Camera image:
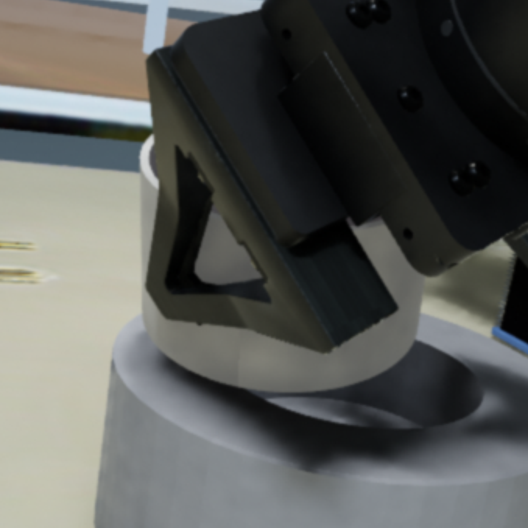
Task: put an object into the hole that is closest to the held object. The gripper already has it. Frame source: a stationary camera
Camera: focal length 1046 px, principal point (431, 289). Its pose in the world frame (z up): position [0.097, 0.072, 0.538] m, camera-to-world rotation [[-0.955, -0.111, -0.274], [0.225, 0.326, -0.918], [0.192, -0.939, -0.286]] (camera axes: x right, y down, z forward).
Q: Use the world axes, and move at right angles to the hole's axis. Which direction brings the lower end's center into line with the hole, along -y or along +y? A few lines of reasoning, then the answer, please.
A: Move right ≈ 23.4 mm, along [-0.98, 0.19, 0.00]
Move to the far side ≈ 1.4 mm, along [-0.19, -0.98, 0.00]
y: 23.4 × 0.19 + 1.4 × -0.98 = 3.1 mm
=> +y

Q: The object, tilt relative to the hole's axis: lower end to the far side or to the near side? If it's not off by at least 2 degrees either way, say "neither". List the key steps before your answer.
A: Lower end at (283, 310)
10 mm back along its center line: (285, 281)
If it were straight, that would be at (288, 278)
The difference has a component of 2.5 px to the near side
At about 1.04 px/mm, that's 2.5 / 1.04 = 2.4 mm
Its top leans asin(2.4 / 10) = 14° that way, so its lower end points to the far side
=> Far side

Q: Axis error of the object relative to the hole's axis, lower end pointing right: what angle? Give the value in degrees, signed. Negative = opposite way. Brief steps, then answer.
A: Lower end at (283, 310)
10 mm back along its center line: (285, 281)
If it were straight, that would be at (288, 278)
The difference has a component of 2.4 px left
At about 3.46 px/mm, that's 2.4 / 3.46 = 0.7 mm
Its top leans asin(0.7 / 10) = 4° that way, so its lower end points right
=> 4

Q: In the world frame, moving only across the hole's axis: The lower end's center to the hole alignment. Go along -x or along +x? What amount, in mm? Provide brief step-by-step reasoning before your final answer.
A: Move right ≈ 23.4 mm, along [-0.98, 0.19, 0.00]
Move to the far side ≈ 1.4 mm, along [-0.19, -0.98, 0.00]
x: 23.4 × -0.98 + 1.4 × -0.19 = -23.2 mm
=> -x, 23.2 mm

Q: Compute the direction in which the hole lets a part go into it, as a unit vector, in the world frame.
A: [0.00, 0.00, -1.00]

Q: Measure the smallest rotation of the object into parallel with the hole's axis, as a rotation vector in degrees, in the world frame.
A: [13, -6, 0]

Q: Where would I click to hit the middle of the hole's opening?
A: (352, 368)

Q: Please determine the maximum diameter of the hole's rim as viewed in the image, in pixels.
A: 269 px

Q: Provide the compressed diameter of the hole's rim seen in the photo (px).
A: 100 px

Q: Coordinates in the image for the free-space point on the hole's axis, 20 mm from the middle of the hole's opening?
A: (364, 306)

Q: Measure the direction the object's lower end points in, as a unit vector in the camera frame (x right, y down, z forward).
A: [-0.13, 0.85, 0.51]

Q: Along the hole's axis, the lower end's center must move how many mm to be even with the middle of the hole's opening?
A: 15.1 mm

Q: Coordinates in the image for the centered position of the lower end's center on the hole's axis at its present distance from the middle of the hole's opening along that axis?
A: (361, 321)

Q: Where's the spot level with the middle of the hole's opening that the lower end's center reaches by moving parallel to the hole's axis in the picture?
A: (275, 357)
